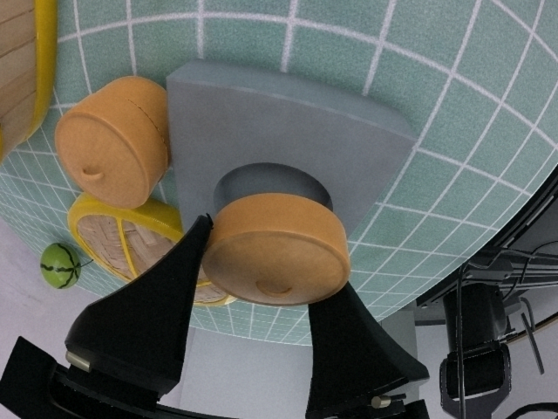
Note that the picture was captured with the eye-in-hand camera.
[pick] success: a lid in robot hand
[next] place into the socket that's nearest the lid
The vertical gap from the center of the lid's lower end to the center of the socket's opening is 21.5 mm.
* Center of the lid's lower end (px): (277, 244)
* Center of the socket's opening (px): (271, 211)
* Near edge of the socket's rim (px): (277, 163)
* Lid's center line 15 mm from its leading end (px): (275, 272)
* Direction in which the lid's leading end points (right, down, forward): [0.06, -0.70, 0.71]
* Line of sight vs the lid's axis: 53°
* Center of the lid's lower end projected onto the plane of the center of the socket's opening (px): (282, 208)
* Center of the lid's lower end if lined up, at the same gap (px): (266, 245)
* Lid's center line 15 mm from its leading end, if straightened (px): (273, 273)

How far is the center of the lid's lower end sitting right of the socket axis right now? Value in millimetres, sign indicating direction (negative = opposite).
5.2

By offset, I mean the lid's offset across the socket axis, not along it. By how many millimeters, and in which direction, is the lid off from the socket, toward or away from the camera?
2.8 mm toward the camera

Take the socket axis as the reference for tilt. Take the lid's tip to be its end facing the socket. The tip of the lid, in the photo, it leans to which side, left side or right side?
left

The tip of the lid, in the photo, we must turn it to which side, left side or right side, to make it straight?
right

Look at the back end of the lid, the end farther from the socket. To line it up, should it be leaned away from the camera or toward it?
Away

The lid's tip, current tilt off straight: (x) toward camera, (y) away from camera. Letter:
y
